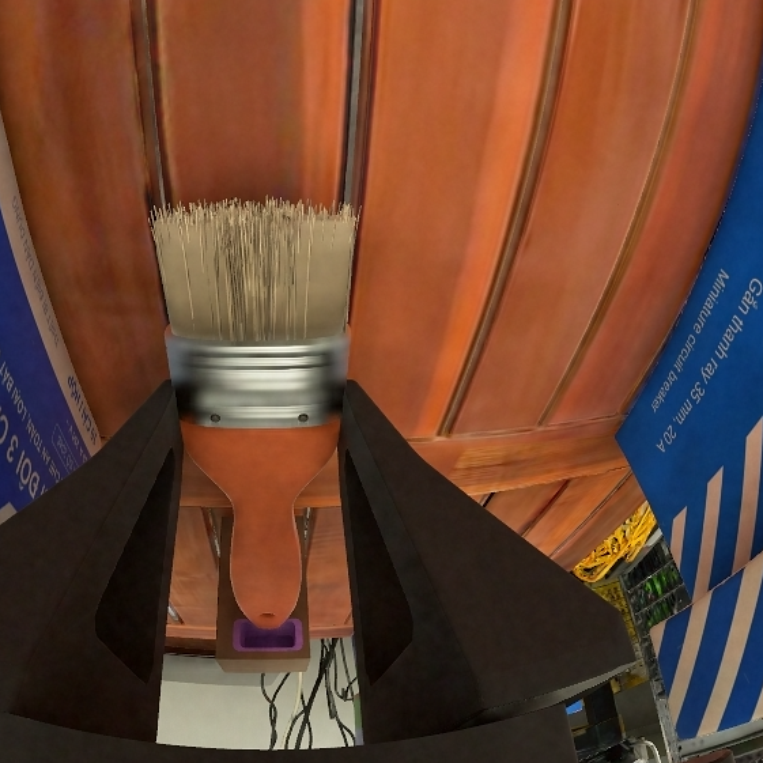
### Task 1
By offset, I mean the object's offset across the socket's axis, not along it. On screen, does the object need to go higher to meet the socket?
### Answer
No
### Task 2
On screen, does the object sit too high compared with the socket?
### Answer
Yes
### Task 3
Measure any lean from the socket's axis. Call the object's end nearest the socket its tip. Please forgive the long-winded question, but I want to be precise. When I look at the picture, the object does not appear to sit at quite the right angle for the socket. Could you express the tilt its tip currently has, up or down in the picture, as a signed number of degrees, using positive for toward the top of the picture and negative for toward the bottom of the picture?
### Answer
-9°
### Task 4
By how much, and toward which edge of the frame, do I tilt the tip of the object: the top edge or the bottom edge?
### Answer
9° toward the top edge
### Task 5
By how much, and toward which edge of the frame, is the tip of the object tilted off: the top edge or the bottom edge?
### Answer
9° toward the bottom edge
